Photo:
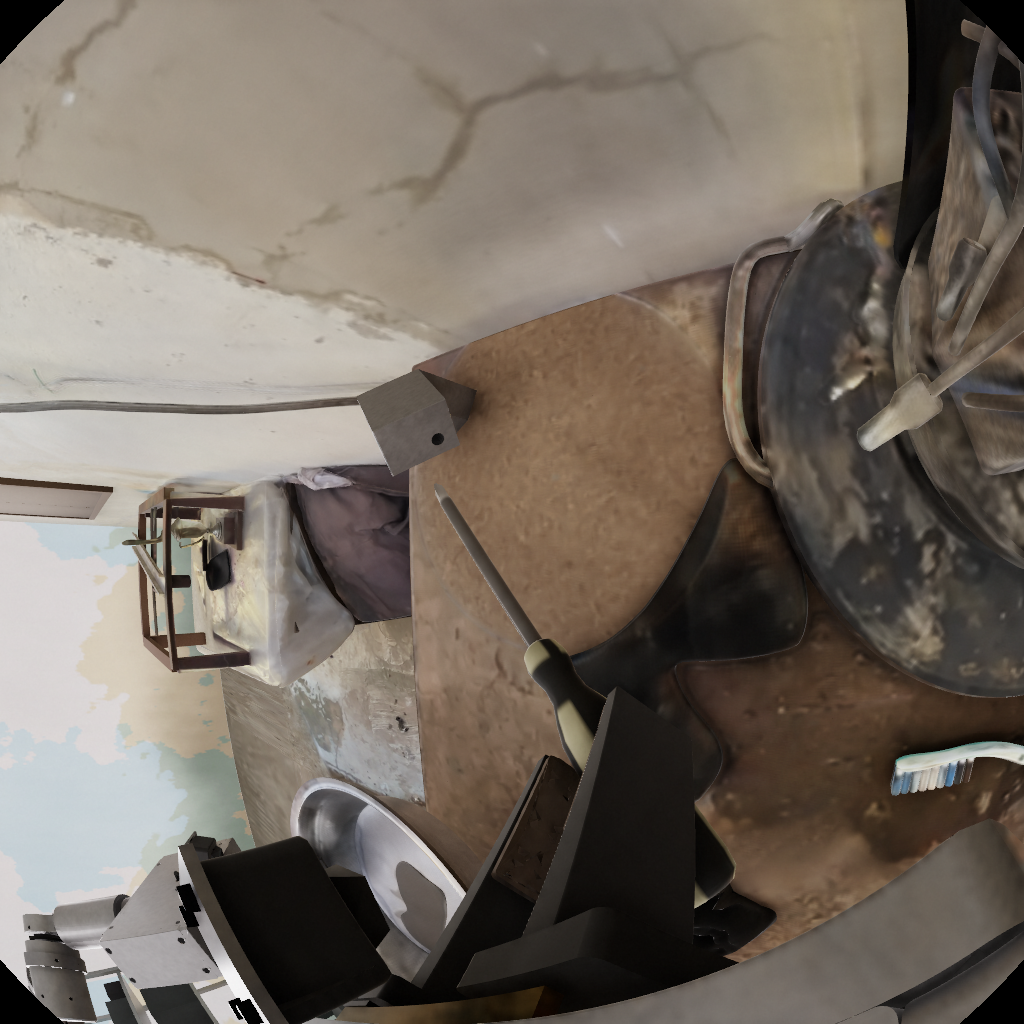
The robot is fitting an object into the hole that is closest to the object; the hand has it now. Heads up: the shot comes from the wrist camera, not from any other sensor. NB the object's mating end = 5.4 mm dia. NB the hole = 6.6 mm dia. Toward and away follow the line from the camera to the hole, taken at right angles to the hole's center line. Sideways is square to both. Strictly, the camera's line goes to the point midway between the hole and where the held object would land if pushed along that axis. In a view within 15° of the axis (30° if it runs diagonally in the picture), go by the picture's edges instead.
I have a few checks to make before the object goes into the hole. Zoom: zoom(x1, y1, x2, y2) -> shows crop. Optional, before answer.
zoom(370, 410, 500, 540)
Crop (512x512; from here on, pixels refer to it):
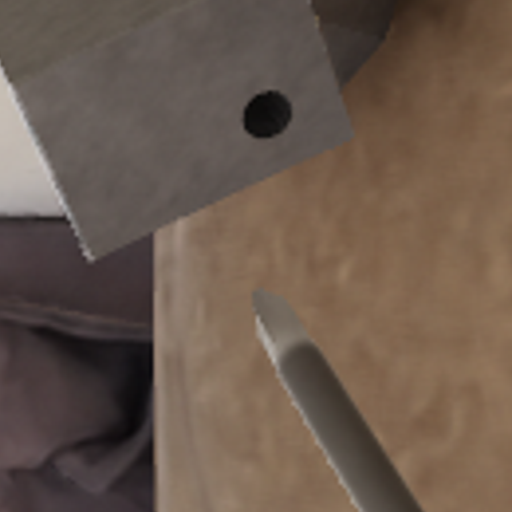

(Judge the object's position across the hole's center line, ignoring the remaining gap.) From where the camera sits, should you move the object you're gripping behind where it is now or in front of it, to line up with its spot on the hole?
In front

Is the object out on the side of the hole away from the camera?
Yes

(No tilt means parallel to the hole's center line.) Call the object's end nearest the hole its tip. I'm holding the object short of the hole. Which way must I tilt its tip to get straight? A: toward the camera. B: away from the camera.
B

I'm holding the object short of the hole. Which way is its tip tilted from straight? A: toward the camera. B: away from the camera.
A

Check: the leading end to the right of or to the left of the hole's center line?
Left

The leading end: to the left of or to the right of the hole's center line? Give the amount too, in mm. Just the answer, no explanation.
Left, 12.6 mm

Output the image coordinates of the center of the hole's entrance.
(267, 115)

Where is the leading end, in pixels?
(256, 292)

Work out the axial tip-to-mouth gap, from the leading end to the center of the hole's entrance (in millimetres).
27.0 mm

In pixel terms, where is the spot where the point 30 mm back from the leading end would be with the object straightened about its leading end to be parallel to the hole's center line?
(353, 447)

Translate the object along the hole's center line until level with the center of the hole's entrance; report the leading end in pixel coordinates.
(187, 180)
